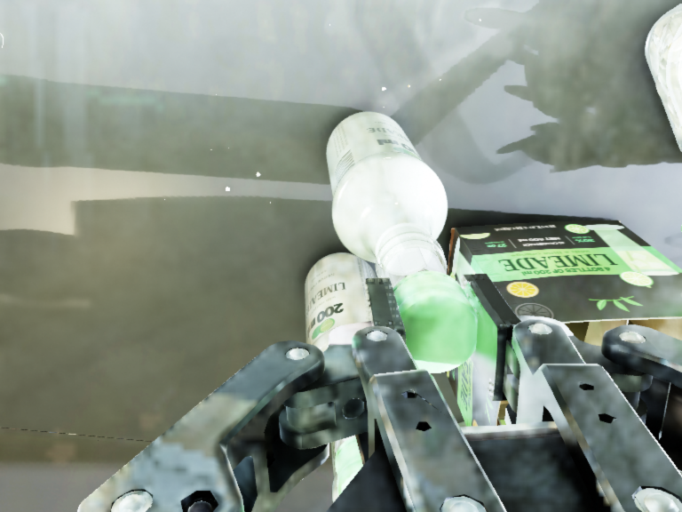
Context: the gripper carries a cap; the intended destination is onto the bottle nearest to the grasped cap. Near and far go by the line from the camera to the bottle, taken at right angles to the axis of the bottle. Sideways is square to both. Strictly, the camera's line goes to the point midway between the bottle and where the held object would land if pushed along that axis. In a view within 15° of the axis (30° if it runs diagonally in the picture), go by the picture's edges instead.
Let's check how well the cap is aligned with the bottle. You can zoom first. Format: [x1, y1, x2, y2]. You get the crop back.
[350, 210, 500, 360]
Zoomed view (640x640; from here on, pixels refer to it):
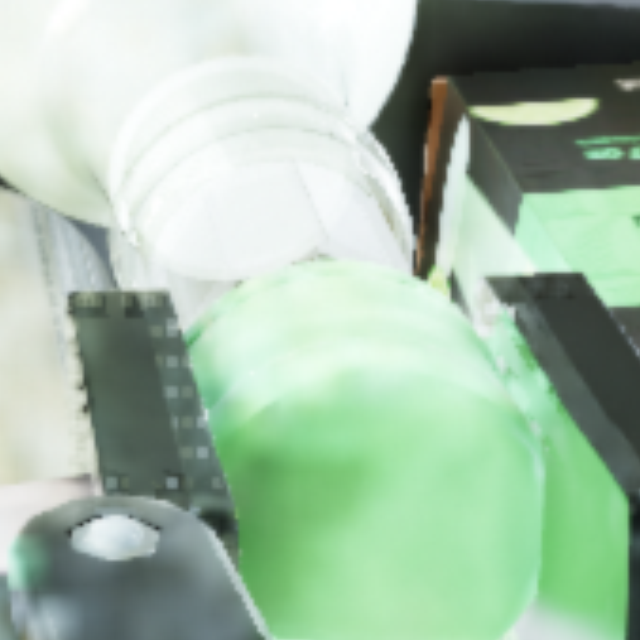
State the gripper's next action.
Tilt the cap's tail end 6° away from the camera, pivoting on its leading end. Shift the cap 2 mm away from the camera. Then slide it straight on.
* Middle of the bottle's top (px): [304, 353]
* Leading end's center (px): [322, 416]
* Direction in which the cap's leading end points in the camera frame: [-0.04, -0.38, 0.92]
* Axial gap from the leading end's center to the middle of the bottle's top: 11 mm
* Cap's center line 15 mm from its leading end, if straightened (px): [369, 539]
